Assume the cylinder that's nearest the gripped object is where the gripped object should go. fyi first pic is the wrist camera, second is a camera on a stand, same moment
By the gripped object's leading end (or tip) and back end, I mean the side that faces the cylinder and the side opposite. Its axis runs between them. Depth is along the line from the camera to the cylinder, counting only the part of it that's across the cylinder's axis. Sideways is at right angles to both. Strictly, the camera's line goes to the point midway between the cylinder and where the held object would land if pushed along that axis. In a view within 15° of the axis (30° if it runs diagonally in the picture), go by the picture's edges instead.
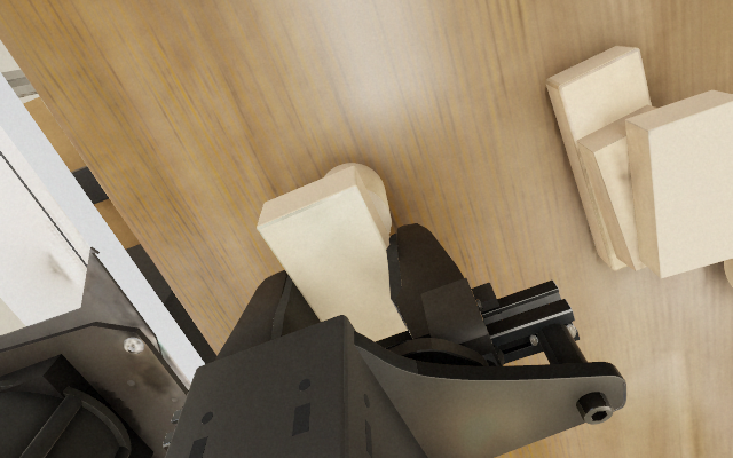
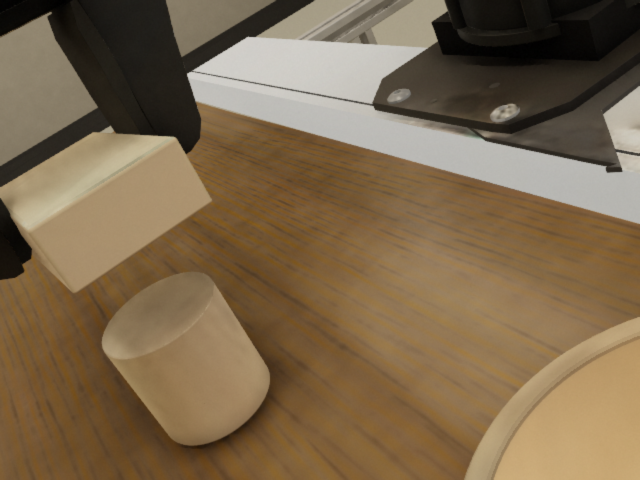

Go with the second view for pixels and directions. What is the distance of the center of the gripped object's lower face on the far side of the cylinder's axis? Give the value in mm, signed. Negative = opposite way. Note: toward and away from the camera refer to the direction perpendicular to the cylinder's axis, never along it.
+1.3
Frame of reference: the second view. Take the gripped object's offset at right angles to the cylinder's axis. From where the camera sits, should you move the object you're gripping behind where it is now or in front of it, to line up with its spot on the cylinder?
In front
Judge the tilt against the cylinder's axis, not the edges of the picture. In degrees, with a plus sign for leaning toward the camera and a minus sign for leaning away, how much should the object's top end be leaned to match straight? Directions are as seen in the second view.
+5°
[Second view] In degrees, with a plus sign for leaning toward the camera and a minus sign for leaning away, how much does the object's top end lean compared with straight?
-5°
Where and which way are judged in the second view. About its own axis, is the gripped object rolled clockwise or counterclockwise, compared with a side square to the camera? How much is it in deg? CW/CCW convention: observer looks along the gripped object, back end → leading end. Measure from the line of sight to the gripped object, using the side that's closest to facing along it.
counterclockwise, 8 deg
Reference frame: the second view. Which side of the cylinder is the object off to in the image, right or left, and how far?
Right, 1.3 mm
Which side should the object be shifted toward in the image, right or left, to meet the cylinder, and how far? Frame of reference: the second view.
Left, 1.3 mm
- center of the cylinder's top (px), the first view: (353, 224)
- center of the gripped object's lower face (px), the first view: (351, 259)
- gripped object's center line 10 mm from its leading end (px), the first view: (351, 278)
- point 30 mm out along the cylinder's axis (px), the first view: (353, 265)
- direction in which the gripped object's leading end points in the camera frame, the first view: [-0.05, -0.52, 0.85]
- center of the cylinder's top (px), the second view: (156, 312)
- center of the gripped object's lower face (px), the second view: (105, 225)
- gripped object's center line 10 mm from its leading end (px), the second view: (79, 187)
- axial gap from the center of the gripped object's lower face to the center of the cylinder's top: 23.8 mm
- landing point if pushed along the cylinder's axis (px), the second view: (160, 306)
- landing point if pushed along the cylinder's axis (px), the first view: (351, 228)
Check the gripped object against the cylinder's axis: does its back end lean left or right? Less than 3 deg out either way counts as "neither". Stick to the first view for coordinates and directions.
neither
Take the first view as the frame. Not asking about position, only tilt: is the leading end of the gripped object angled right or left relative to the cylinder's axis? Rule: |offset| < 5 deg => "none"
none
